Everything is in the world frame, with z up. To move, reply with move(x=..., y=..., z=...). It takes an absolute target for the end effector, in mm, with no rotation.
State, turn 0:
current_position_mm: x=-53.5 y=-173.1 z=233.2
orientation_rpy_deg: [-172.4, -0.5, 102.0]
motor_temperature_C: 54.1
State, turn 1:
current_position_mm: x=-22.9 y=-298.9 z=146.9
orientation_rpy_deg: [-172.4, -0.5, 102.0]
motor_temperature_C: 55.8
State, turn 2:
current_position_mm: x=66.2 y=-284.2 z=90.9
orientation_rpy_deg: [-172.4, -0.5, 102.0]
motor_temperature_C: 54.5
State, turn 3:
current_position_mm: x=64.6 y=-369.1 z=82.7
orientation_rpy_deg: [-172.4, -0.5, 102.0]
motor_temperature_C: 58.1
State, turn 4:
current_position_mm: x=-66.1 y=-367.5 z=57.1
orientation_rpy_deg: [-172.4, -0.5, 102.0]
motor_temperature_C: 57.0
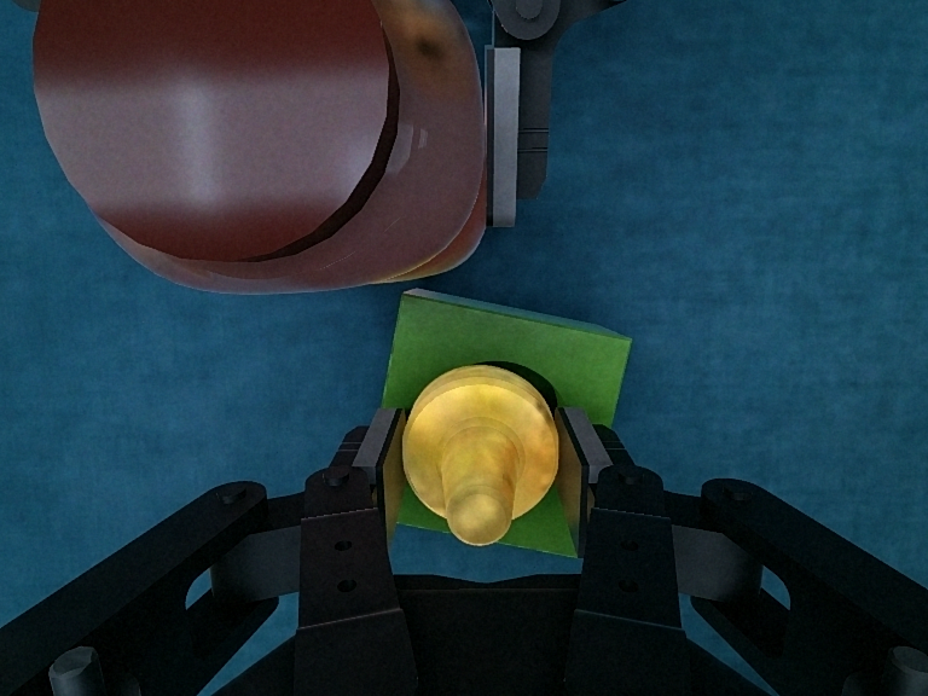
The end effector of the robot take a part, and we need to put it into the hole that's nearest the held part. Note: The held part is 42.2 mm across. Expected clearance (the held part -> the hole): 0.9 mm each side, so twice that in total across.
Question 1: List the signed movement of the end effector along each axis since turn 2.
x=-132.3 y=-83.3 z=-33.8

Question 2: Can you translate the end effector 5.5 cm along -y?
move(x=-66.1, y=-422.5, z=57.1)
